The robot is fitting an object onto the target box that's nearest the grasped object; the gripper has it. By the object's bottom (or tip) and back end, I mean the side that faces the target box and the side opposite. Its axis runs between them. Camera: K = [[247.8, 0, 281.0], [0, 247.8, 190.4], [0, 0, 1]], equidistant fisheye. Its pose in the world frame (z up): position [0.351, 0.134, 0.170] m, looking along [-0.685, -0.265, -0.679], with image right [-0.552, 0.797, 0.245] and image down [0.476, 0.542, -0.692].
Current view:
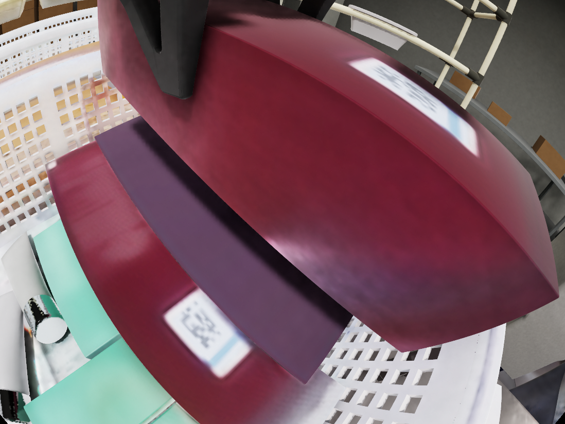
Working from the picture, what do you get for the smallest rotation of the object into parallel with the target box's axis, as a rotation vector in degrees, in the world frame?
[4, -5, 0]
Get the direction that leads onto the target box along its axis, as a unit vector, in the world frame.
[0.00, 0.00, -1.00]
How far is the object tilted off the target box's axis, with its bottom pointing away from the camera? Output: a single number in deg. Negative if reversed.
+6
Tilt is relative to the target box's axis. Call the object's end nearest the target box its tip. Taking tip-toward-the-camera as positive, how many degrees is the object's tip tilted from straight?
-6 degrees
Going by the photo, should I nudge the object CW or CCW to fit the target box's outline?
Nudge it 2° CW.
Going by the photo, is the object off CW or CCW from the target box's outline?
It's off 2° CCW.
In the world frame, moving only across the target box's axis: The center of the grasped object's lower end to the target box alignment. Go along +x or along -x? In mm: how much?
13.9 mm +x
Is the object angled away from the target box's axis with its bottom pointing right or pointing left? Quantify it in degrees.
0°
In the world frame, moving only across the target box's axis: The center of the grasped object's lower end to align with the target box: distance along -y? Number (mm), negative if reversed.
+13.6
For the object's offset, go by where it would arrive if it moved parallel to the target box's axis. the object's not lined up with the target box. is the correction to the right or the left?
to the left
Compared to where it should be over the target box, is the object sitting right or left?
right
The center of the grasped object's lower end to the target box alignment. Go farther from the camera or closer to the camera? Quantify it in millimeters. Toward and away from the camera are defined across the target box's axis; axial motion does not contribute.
0.2 mm closer
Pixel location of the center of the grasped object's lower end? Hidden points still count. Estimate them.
(231, 132)
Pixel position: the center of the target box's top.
(189, 200)
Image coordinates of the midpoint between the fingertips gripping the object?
(237, 75)
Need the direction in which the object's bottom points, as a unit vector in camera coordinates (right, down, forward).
[-0.26, 0.61, 0.75]
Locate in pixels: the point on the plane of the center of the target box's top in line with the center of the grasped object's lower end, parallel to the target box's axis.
(222, 202)
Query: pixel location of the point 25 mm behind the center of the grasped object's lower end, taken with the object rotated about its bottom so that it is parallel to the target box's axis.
(240, 81)
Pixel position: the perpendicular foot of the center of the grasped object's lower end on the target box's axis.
(189, 129)
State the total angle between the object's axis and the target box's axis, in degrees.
6
